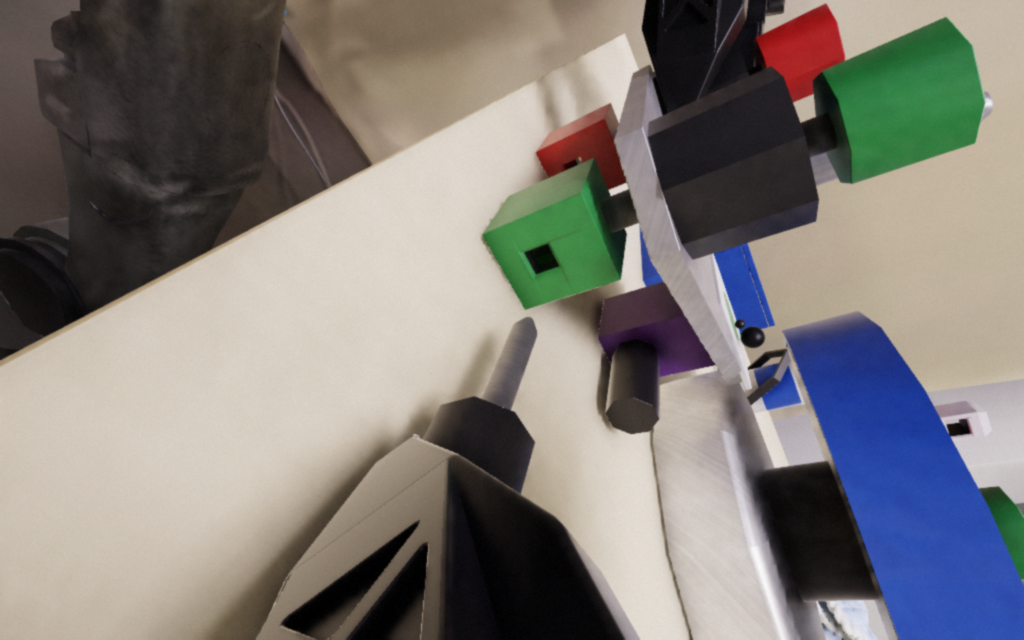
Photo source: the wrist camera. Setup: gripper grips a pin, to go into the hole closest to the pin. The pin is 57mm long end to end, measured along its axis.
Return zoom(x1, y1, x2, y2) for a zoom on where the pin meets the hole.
zoom(440, 180, 670, 410)
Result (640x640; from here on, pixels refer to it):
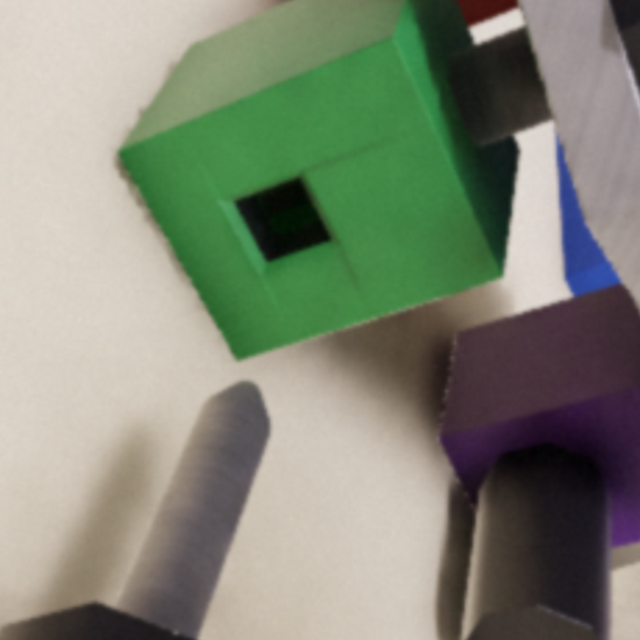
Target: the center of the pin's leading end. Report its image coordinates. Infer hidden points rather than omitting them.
(247, 390)
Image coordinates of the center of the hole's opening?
(280, 224)
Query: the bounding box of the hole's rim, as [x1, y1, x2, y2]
[230, 178, 331, 267]
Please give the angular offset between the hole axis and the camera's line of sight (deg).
30 deg
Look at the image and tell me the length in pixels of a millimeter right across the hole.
12.2
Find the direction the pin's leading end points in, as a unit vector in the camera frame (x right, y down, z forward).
[0.25, -0.55, 0.80]
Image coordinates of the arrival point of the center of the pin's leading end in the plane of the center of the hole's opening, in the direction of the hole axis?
(308, 236)
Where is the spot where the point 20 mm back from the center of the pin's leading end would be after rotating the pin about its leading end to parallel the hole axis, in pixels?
(169, 588)
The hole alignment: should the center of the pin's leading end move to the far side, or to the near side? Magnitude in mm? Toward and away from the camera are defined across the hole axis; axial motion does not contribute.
0 mm
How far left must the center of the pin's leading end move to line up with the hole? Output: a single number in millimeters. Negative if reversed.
2
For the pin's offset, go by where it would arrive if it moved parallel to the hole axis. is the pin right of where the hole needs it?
yes
